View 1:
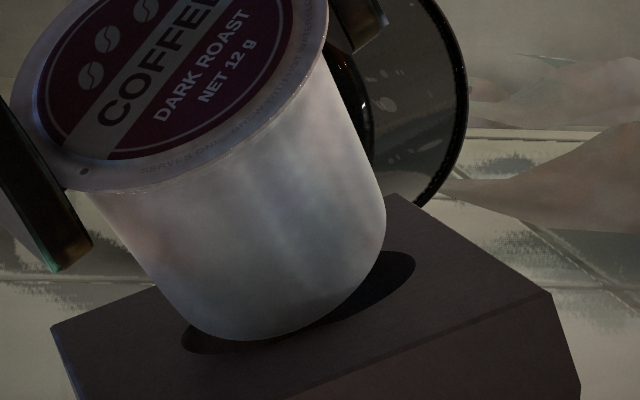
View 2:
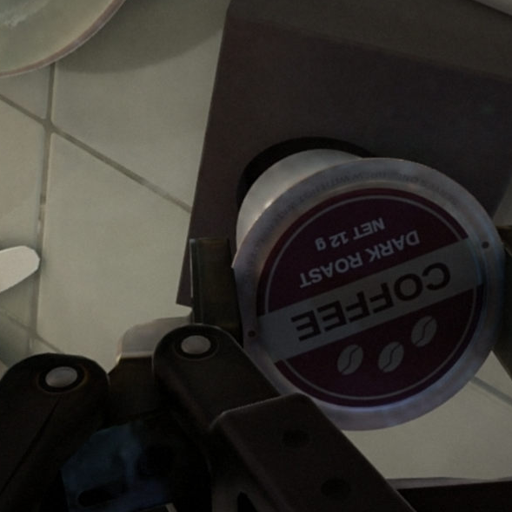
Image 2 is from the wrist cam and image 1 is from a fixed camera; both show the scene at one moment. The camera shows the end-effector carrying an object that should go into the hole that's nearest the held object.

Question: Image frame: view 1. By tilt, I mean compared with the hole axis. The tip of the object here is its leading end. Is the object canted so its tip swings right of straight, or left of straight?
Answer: Right

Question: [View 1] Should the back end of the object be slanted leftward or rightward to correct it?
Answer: It should be slanted rightward.

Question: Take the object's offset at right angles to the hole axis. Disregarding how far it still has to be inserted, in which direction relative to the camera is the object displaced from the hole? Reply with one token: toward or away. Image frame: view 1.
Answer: toward

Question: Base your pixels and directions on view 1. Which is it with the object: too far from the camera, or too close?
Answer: Too close to the camera, 0.9 mm.

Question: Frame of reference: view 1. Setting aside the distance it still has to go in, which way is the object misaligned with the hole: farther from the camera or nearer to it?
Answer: Nearer

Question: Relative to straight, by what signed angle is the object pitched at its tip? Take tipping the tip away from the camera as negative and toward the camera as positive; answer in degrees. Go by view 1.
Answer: -30°
